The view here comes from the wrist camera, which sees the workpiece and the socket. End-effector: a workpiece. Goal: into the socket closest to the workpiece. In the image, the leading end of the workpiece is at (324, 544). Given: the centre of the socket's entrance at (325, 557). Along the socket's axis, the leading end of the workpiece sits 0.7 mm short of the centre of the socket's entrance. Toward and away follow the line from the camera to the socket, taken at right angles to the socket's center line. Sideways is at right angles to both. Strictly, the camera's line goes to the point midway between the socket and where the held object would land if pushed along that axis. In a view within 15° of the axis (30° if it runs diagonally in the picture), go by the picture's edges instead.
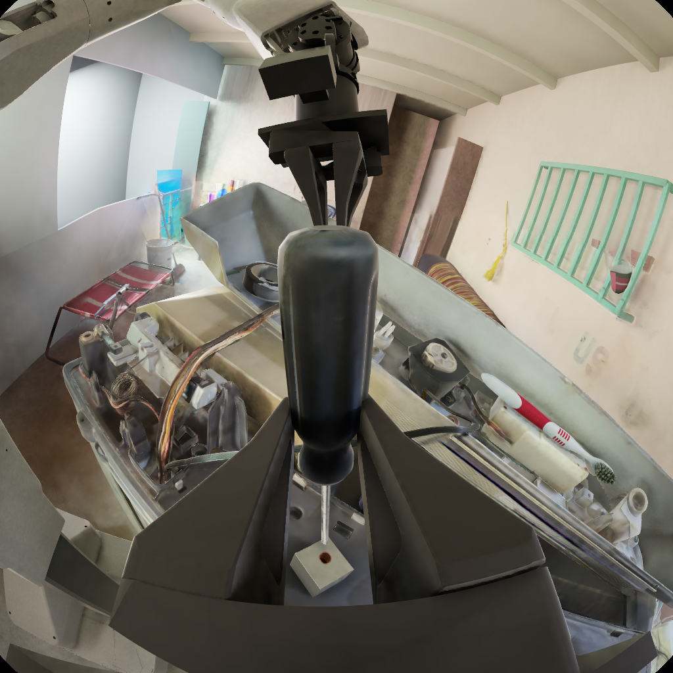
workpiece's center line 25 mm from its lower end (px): (324, 528)
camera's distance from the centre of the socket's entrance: 21.1 cm
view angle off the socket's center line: 22°
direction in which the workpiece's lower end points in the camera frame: [-0.02, 0.86, 0.50]
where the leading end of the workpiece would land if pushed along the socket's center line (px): (324, 545)
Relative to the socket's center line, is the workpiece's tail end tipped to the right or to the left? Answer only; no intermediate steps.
left
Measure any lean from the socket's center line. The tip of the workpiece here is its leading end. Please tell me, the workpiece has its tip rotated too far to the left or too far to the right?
Too far to the right.
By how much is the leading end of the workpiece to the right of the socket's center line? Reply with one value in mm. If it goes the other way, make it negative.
-5
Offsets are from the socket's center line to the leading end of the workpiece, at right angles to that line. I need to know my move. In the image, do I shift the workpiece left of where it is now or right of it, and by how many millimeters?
Right of it, 5 mm
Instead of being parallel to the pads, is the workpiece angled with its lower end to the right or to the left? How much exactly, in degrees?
right, 1°
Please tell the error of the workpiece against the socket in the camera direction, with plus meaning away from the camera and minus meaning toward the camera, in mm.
+8 mm
